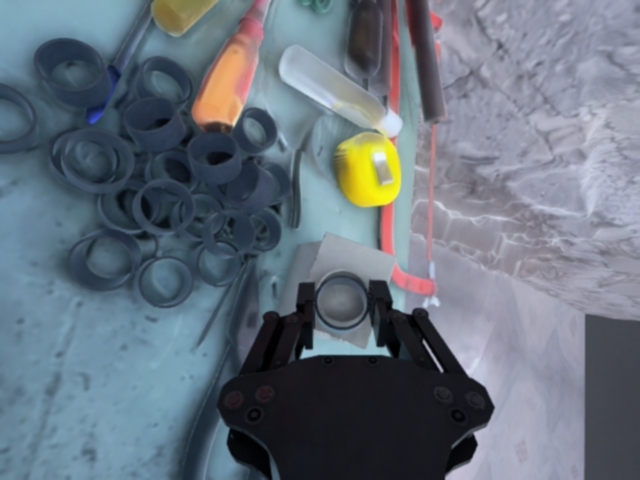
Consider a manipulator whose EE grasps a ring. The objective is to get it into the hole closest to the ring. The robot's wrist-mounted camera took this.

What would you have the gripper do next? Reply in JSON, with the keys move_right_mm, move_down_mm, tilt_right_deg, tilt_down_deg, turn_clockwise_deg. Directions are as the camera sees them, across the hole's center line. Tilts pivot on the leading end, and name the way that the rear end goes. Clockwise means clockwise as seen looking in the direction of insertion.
{"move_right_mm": 0.9, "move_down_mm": -7.7, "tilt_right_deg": -3, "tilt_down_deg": 9, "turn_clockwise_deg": 0}

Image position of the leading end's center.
(340, 307)

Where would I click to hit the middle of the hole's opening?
(342, 295)

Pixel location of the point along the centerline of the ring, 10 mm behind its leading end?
(341, 303)

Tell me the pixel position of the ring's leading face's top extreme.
(340, 281)

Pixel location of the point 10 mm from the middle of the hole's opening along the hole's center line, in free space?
(342, 293)

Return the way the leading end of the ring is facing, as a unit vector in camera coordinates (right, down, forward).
[0.02, 0.39, 0.92]

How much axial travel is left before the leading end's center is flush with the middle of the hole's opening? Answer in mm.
Hard to tell when looking along the axis: probably 7 to 28 mm. A look from the side would help.

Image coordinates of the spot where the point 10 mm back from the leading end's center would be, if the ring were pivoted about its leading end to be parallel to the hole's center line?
(340, 306)

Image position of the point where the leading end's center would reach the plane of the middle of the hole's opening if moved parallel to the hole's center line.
(341, 307)
